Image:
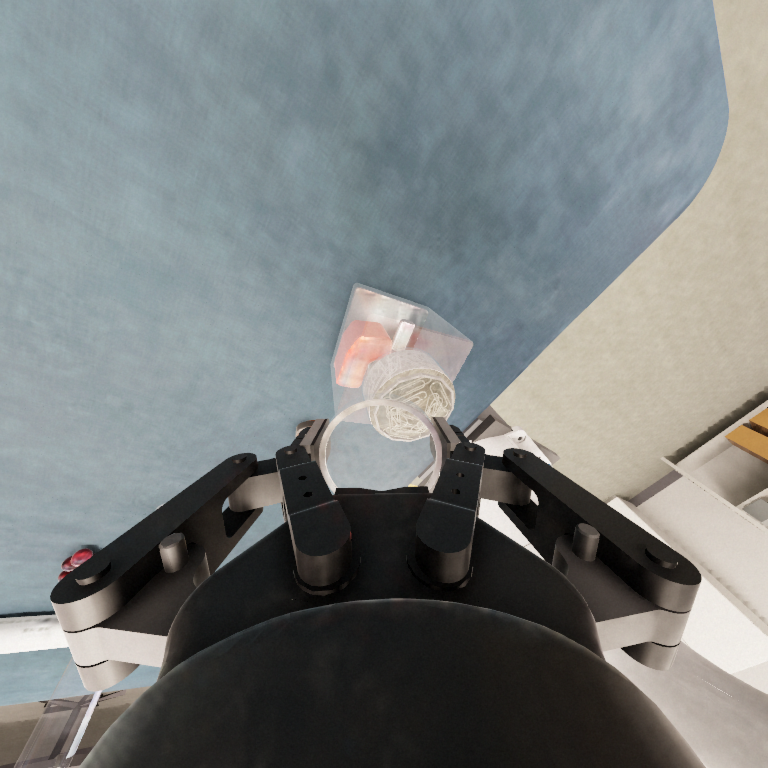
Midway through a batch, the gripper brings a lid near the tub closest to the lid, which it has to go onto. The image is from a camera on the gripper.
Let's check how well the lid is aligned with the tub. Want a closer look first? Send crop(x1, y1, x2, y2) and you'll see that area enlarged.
crop(220, 240, 540, 560)
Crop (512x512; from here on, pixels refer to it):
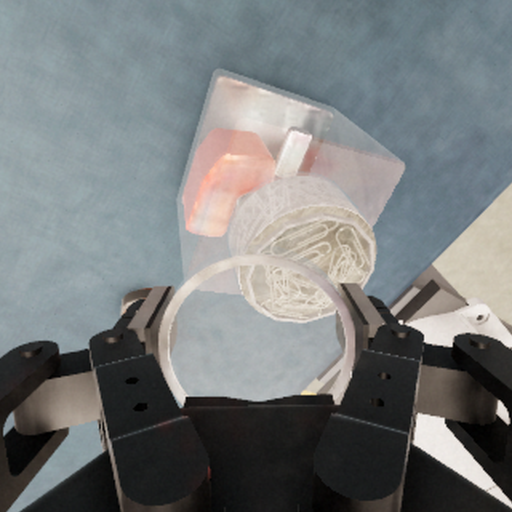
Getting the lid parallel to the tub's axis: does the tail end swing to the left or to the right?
Right
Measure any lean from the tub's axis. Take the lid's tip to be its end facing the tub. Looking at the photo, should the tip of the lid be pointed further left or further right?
It should be pointed further left.
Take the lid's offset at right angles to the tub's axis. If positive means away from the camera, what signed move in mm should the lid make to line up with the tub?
+10 mm
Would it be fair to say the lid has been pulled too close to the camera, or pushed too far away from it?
pulled
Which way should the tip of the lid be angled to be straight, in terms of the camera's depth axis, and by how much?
Toward the camera, 23°
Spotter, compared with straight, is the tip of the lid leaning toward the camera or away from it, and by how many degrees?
Away from the camera, 23°
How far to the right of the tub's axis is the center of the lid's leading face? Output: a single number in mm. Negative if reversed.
-27
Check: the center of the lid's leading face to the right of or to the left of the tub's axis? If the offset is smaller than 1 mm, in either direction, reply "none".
Left
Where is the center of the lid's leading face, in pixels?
(257, 332)
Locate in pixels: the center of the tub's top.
(312, 274)
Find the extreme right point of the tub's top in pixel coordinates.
(375, 249)
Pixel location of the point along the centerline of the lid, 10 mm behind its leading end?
(257, 347)
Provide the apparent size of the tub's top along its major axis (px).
134
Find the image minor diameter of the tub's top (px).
97
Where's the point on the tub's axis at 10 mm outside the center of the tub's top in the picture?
(320, 290)
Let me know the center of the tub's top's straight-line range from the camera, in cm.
16.8 cm
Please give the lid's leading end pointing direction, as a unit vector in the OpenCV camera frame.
[-0.02, -0.22, 0.98]
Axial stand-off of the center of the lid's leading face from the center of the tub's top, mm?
27 mm
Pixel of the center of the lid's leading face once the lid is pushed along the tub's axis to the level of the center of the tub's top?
(242, 281)
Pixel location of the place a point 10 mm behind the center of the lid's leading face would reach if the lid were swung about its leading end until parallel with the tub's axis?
(263, 355)
